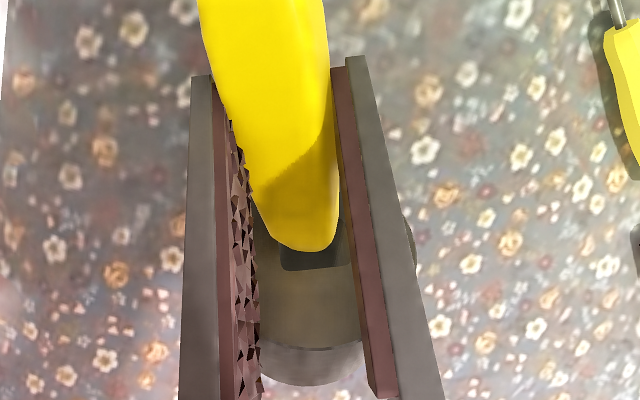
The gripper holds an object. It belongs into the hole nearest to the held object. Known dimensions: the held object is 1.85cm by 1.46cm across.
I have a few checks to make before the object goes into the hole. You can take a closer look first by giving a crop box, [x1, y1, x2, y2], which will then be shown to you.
[220, 50, 530, 360]
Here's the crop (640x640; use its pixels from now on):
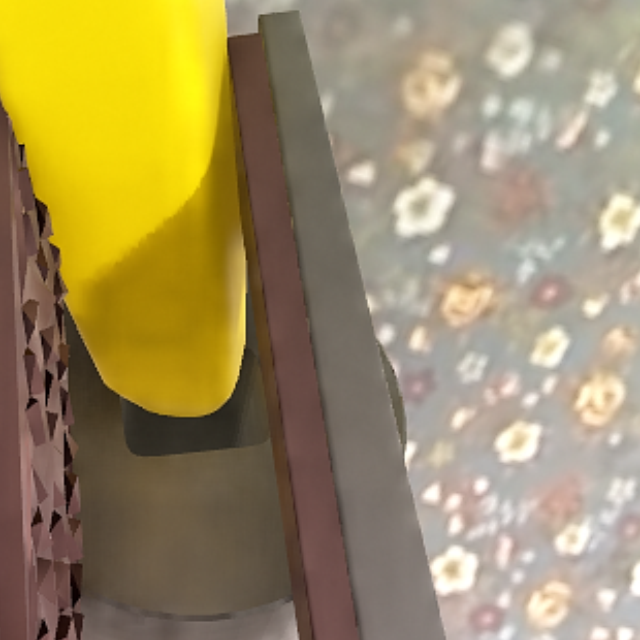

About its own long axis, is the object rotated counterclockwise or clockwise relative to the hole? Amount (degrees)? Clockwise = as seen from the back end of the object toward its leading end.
19° clockwise

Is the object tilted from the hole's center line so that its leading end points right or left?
Right

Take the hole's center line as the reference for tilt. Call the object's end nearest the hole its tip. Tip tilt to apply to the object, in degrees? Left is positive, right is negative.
+9°

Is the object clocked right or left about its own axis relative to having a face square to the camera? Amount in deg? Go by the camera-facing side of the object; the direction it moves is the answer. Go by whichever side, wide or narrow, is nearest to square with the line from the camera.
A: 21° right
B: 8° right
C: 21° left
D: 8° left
C

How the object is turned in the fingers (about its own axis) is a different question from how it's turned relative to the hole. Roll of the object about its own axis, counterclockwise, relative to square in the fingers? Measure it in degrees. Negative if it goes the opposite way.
-16

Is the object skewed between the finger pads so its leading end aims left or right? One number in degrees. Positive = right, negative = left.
0

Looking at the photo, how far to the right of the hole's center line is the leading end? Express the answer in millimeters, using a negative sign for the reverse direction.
-2

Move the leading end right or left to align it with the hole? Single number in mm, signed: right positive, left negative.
2

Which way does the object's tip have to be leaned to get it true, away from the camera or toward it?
Away

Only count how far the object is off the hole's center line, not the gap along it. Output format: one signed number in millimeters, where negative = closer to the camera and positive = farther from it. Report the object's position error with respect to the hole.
-1

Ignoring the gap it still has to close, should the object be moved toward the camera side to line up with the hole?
No
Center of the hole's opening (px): [194, 398]
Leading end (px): [180, 383]
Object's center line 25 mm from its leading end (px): [154, 253]
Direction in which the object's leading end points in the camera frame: [0.09, 0.63, 0.77]
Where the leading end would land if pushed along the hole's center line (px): [179, 402]
